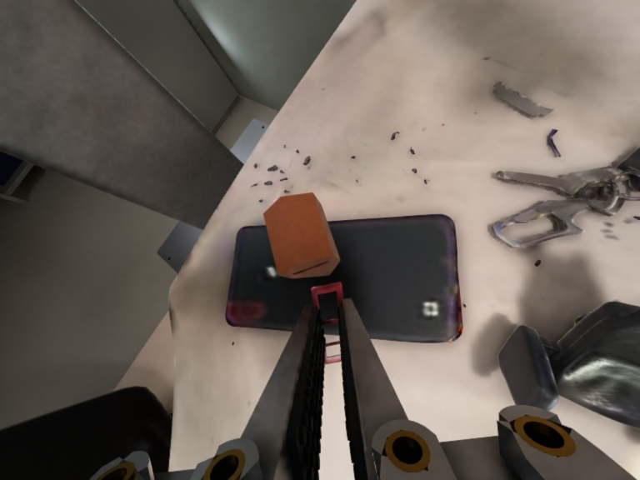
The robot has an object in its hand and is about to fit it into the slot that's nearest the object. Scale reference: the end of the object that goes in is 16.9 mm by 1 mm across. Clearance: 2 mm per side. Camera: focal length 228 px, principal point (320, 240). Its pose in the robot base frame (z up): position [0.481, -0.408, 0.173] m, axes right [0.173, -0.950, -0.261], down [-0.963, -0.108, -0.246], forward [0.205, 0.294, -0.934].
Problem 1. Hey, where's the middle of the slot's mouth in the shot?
(310, 268)

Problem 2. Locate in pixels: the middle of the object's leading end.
(325, 284)

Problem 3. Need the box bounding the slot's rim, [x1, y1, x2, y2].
[291, 260, 329, 274]

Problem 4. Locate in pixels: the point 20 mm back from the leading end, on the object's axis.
(333, 323)

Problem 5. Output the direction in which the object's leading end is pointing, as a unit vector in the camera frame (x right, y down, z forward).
[-0.18, -0.98, 0.09]

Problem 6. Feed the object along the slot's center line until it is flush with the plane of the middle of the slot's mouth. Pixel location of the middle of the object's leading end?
(319, 264)

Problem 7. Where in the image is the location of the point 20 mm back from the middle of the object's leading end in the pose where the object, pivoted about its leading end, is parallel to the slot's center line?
(338, 323)

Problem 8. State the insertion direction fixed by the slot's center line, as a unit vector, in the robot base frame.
[0.88, 0.47, 0.00]

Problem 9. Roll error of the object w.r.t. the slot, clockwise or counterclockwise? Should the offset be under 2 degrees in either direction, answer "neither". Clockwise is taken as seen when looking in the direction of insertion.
Clockwise

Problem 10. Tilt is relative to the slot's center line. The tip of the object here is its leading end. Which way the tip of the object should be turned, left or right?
It should be turned to the left.

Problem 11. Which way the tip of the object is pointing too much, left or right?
It points too much to the right.

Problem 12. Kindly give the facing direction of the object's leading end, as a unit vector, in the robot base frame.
[0.93, 0.31, 0.21]

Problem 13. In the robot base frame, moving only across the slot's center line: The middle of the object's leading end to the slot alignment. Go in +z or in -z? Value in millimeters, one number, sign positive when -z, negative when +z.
1.7

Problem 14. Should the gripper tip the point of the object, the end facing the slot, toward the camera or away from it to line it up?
Away from it

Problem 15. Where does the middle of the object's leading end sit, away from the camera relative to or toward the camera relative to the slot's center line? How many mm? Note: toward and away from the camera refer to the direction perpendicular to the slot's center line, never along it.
Can't tell exactly from this view: somewhere between 8.0 mm toward and 3.0 mm away. A closer look or another angle would help.

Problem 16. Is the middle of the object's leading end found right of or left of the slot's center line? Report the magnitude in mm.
5.2 mm right
